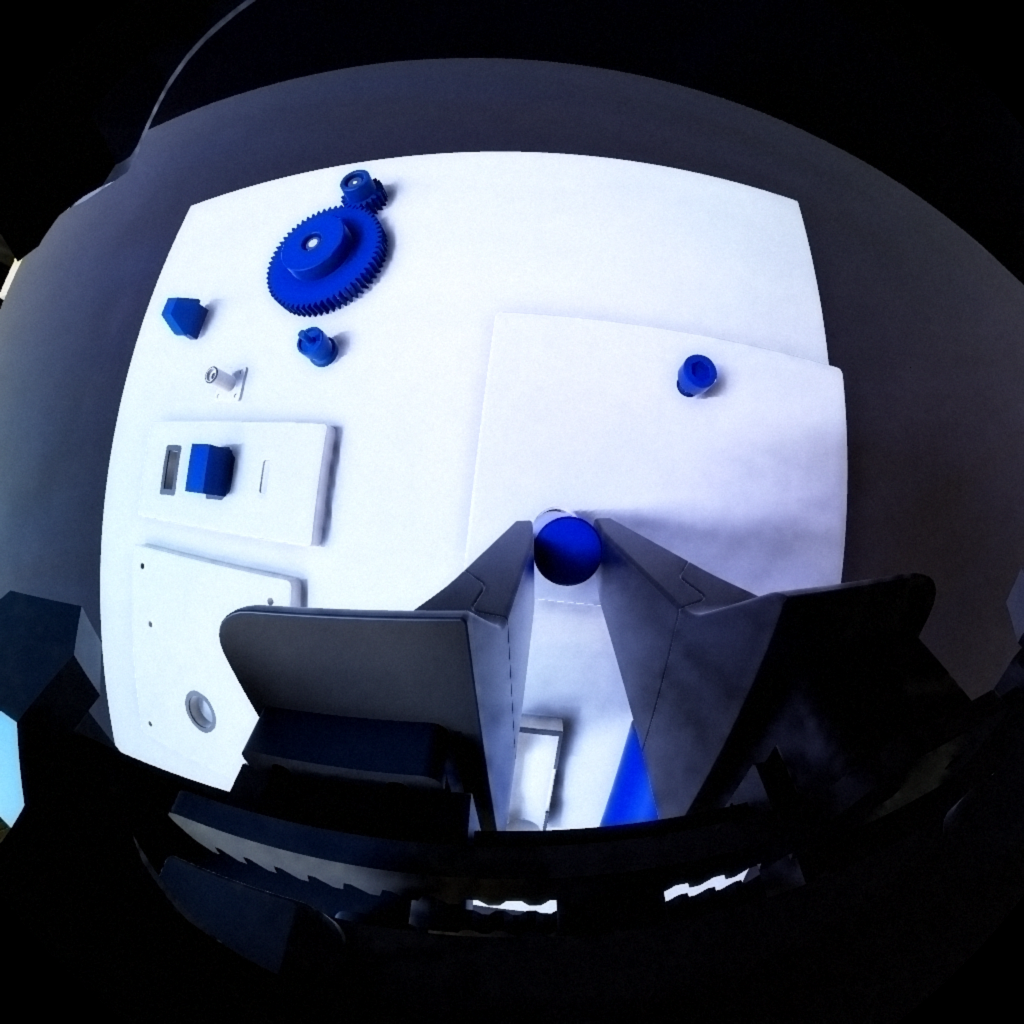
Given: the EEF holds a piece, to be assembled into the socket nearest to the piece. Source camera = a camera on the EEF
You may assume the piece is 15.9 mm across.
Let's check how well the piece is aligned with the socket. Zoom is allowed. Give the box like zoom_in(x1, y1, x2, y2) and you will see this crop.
zoom_in(500, 470, 620, 590)
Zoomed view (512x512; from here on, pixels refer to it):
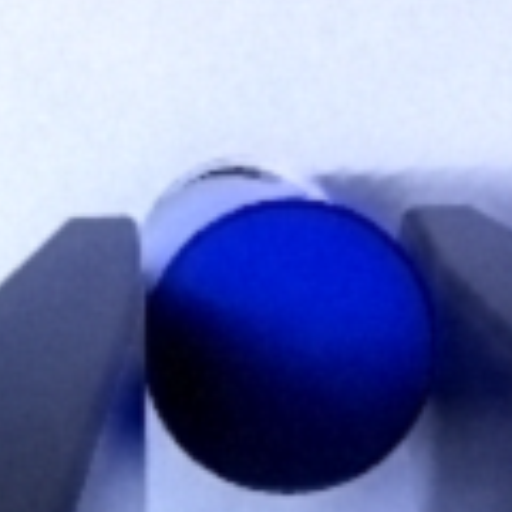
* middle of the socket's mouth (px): (244, 260)
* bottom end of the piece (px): (226, 276)
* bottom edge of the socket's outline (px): (244, 365)
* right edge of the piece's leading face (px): (326, 275)
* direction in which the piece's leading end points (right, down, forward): [0.02, -0.03, 1.00]
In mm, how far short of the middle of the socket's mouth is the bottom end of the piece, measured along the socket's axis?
Hard to tell from nearly end-on: roughly 0 to 7 mm. A side view would help.
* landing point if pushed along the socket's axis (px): (225, 276)
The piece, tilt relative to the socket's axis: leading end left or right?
left
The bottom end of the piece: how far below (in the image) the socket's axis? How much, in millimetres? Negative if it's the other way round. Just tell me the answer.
+1.3
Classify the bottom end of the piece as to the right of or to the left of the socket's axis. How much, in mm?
left, 1.5 mm
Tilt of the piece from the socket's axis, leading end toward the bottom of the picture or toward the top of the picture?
up
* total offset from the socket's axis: 2.0 mm
